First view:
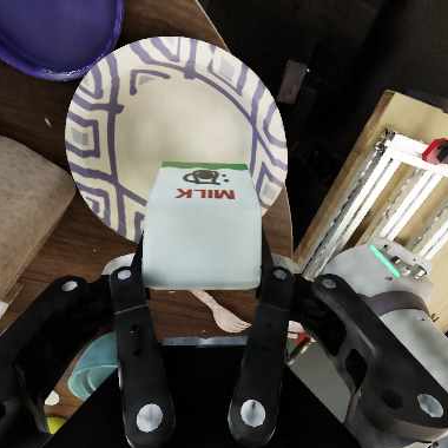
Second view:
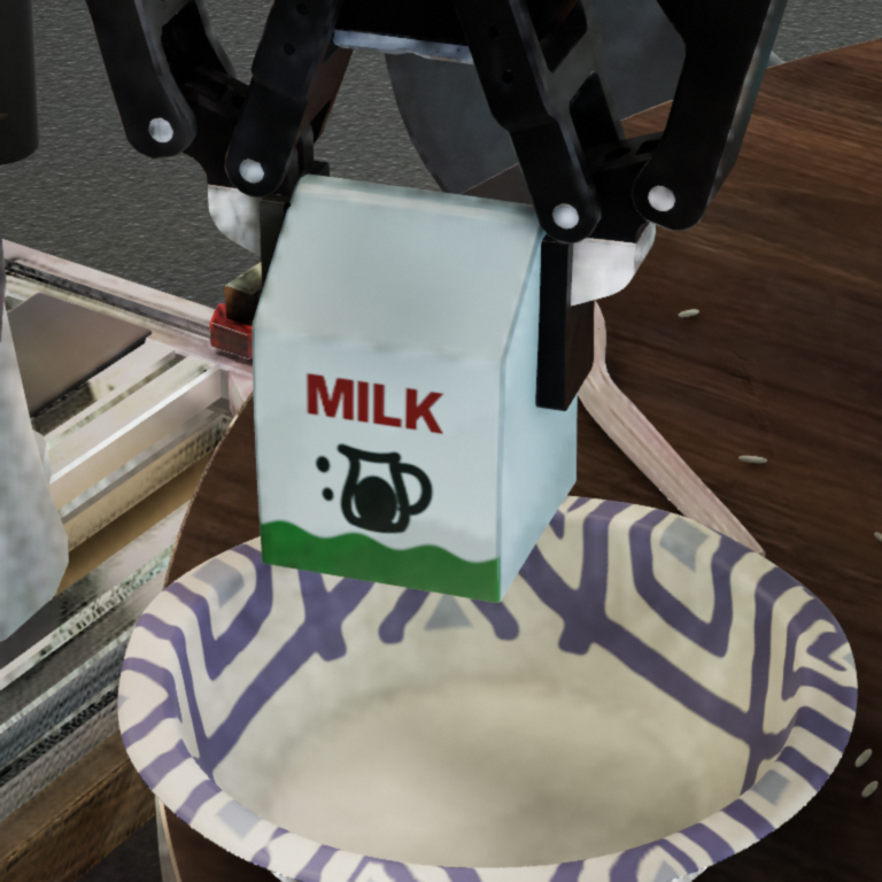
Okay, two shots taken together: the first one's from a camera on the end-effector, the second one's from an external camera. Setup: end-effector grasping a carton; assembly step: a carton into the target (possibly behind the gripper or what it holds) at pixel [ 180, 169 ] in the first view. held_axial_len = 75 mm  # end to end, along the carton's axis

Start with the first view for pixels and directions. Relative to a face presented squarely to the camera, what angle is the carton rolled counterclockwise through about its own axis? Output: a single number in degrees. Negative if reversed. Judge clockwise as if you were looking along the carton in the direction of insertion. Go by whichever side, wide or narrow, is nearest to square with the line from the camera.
-1
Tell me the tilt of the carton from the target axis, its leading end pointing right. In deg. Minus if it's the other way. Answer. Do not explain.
0
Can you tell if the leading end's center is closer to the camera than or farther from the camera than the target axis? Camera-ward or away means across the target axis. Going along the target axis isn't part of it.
Farther
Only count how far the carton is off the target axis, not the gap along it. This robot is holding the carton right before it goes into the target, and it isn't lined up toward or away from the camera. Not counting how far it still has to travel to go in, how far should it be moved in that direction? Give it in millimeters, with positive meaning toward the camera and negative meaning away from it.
+7.1 mm
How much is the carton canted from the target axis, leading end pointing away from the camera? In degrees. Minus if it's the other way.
-1
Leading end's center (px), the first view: (204,199)
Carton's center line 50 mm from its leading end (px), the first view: (204,246)
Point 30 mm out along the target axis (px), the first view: (176,188)
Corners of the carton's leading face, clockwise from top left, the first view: (162,160), (247,163), (239,231), (166,230)
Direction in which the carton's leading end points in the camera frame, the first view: [-0.05, -0.58, 0.81]
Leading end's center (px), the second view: (421,525)
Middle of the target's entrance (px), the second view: (487,673)
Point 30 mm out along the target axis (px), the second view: (486,549)
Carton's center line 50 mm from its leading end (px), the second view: (419,307)
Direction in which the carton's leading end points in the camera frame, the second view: [0.00, 0.87, 0.49]
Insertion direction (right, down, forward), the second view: [0.01, 0.87, 0.50]
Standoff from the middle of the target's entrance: 27.2 mm
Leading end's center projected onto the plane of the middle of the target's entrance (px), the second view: (422,637)
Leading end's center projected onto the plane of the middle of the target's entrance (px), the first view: (204,181)
